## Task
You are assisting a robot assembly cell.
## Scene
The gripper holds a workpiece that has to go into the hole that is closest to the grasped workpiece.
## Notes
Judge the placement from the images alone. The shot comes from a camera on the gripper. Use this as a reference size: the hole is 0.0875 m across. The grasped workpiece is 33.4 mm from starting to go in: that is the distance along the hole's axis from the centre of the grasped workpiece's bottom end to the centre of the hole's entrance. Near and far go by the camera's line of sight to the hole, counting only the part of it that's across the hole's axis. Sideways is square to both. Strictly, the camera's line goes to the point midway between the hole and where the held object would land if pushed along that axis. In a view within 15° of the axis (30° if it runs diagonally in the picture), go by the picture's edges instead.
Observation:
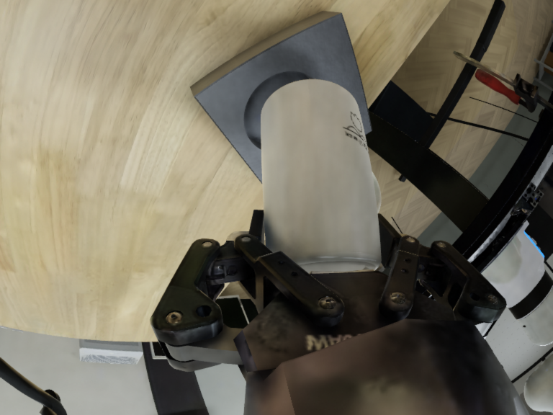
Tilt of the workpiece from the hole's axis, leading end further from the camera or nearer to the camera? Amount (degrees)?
further, 4 degrees

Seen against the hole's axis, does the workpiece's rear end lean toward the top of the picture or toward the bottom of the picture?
down
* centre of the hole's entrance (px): [287, 114]
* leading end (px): [310, 118]
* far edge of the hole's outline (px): [313, 136]
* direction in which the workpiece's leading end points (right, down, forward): [0.00, -0.89, 0.45]
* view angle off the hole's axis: 35 degrees
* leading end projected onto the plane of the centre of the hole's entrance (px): [292, 105]
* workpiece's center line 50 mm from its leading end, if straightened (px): [344, 148]
